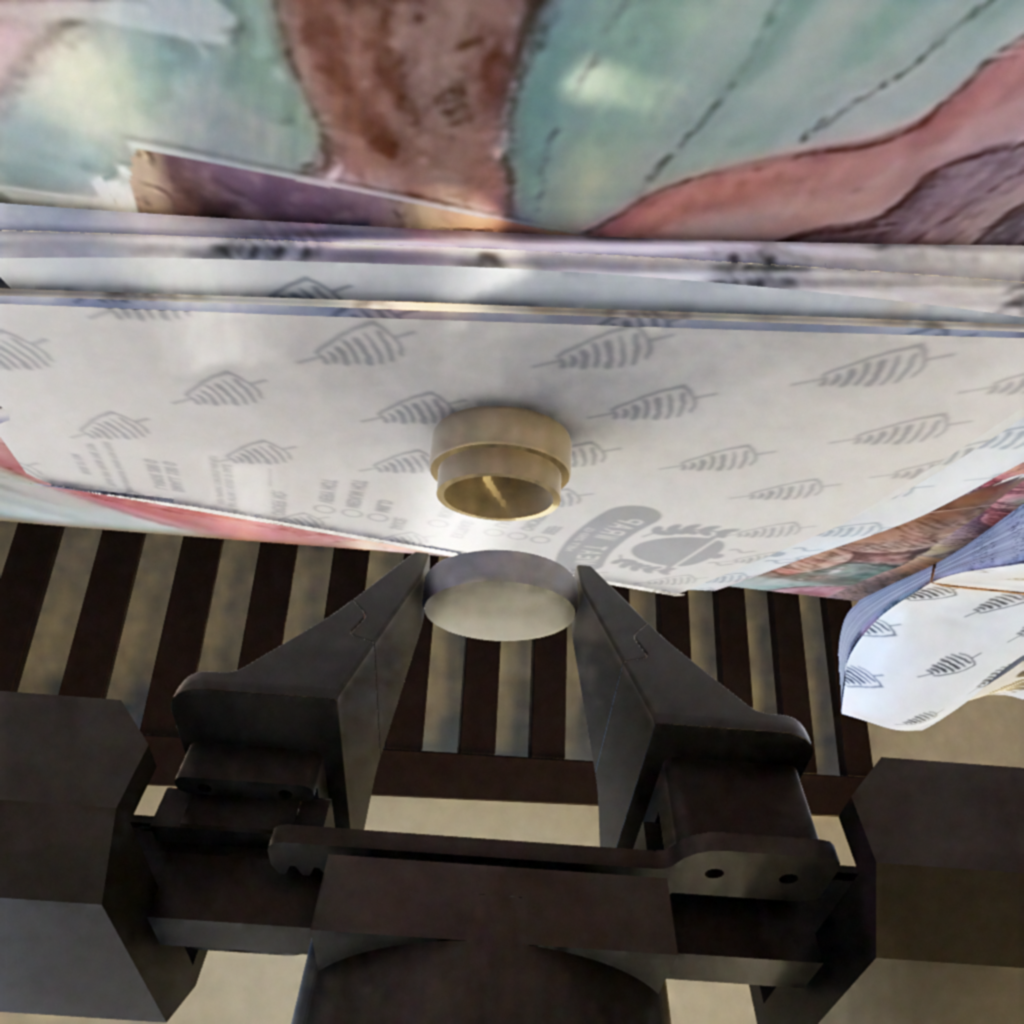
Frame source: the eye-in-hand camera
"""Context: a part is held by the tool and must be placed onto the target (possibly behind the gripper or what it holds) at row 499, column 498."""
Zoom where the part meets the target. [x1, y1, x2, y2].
[330, 380, 600, 650]
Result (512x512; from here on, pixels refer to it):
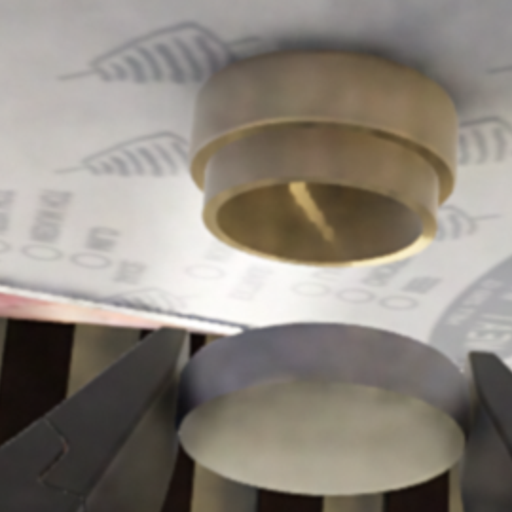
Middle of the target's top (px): (319, 225)
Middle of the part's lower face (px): (324, 387)
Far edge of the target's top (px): (317, 267)
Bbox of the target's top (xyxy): [201, 176, 438, 267]
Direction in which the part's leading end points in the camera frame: [0.03, -0.86, 0.51]
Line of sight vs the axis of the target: 68°
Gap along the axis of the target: 23.8 mm
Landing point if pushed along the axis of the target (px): (332, 226)
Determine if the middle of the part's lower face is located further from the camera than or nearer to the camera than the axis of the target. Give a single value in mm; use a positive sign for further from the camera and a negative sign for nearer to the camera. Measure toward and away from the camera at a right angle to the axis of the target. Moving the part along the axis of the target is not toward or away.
0.1
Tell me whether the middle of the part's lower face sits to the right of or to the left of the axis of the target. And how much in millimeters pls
Right, 1.9 mm
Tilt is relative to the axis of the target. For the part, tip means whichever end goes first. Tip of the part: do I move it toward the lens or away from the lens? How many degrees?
Toward the lens, 9°
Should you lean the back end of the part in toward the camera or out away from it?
away
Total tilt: 9°
